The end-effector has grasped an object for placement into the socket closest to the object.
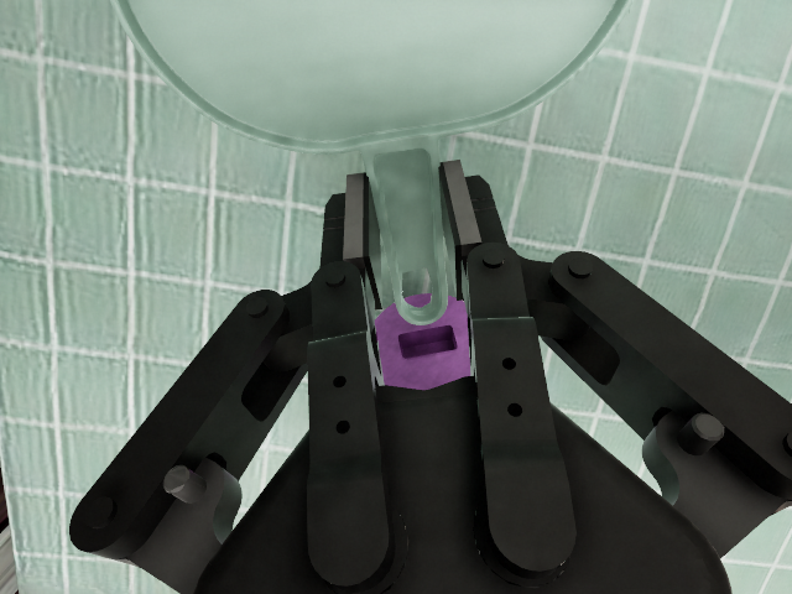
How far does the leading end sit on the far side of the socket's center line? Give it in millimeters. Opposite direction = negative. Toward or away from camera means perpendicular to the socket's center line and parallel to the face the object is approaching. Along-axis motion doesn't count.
0.0
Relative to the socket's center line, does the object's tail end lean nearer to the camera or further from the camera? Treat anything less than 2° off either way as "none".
Further
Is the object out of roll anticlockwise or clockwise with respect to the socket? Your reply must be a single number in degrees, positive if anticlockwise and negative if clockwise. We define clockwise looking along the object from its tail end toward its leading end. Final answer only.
-4.7
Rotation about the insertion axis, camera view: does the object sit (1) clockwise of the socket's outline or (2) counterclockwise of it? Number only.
1
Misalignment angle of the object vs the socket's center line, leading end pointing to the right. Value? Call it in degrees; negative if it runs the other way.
+0.3
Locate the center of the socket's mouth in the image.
(427, 341)
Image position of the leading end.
(423, 318)
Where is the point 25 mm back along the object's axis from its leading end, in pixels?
(417, 275)
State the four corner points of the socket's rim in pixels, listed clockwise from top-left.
(397, 334), (451, 324), (458, 349), (401, 359)
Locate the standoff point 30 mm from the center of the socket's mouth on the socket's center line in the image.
(421, 298)
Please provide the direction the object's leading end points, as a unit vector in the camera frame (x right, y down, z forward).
[0.14, 0.68, 0.72]
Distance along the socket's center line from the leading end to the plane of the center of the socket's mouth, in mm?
16.7 mm
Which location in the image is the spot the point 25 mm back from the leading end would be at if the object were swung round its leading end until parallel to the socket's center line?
(418, 278)
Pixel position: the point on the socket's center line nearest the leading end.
(424, 318)
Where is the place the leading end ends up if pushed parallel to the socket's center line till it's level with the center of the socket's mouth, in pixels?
(426, 341)
